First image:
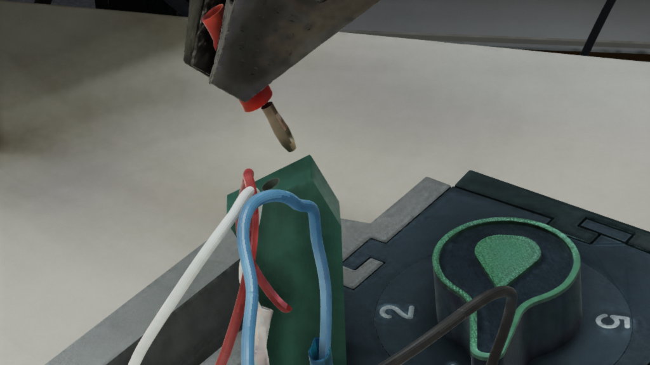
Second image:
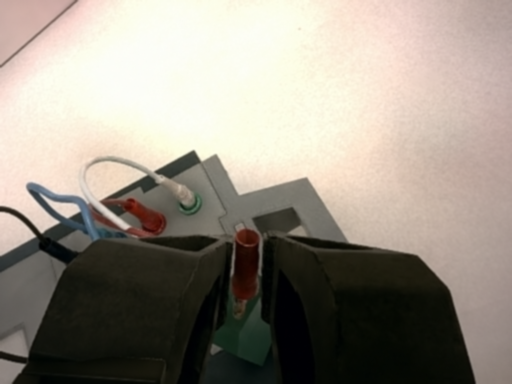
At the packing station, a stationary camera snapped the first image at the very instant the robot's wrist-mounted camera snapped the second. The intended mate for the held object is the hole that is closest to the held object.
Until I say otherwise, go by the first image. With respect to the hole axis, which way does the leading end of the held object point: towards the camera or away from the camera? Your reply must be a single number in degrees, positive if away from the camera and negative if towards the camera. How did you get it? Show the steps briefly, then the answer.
If it were straight, the held object would be seen about 66° from end-on
It's seen about 67° from end-on
Its back end leans 67 - 66 = 1° away from the camera, so its leading end points towards the camera
Answer: -1
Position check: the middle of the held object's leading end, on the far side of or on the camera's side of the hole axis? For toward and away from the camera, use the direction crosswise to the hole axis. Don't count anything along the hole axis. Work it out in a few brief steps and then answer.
The first image: leading end at (292, 149), hole at (270, 184)
The second image: leading end at (238, 317), hole at (239, 299)
Let g be the gap along the axis, d the offset away from the first image's camera, and s the offset to the right in the first image
s ≈ 9.8 mm
In the first image it looks 4.8 mm out along the axis: 0.91 g + 0.41 d = 4.8
In the second image it looks -0.1 mm across the axis (right is positive): 0.98 d - 0.18 s = -0.1
Solving: g = 4.5 mm, d = 1.7 mm
Answer: far side
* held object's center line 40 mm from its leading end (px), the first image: (223, 23)
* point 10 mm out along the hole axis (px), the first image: (252, 155)
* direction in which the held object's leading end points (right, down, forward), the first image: [0.43, 0.80, 0.41]
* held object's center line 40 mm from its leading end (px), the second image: (244, 248)
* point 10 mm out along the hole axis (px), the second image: (240, 283)
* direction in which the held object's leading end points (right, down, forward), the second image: [-0.07, 0.68, 0.73]
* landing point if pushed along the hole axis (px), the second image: (237, 323)
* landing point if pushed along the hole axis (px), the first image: (300, 162)
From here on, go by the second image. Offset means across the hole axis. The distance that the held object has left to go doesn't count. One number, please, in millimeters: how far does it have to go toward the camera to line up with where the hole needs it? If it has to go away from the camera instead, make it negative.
-9.9 mm
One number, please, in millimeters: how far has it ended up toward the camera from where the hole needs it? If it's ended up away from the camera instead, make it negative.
+9.9 mm
